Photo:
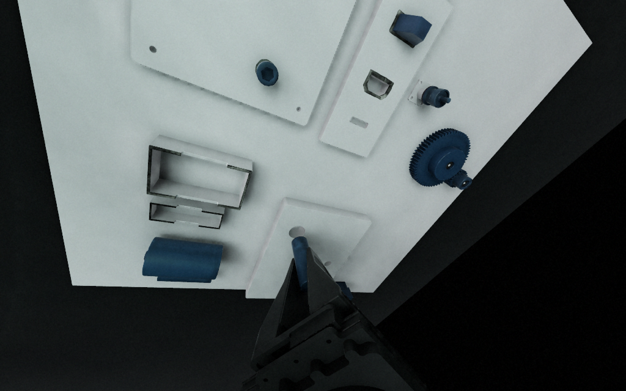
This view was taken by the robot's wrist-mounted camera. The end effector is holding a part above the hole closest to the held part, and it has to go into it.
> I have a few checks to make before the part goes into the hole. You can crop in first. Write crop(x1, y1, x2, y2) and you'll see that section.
crop(240, 190, 340, 290)
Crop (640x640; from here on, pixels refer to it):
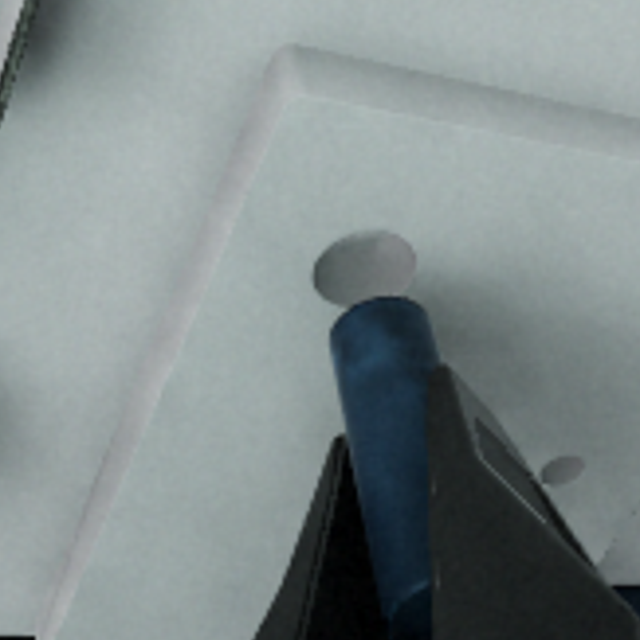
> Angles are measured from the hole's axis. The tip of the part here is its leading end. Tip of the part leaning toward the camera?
No
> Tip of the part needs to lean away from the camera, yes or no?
No
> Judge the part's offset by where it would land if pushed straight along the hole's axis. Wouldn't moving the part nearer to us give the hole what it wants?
No
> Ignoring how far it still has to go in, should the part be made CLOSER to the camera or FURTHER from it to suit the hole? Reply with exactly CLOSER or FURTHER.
FURTHER
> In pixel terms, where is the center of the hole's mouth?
(365, 270)
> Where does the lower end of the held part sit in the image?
(380, 332)
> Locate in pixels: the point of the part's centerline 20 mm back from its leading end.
(404, 432)
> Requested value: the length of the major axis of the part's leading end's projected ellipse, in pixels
105 px
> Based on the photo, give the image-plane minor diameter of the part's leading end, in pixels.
73 px
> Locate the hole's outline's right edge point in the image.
(416, 257)
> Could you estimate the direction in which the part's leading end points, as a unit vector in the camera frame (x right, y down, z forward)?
[-0.23, -0.53, 0.82]
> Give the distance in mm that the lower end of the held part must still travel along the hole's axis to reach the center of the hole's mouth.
15.1 mm
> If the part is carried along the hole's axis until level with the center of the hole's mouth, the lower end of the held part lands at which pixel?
(362, 264)
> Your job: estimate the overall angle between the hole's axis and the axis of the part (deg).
2°
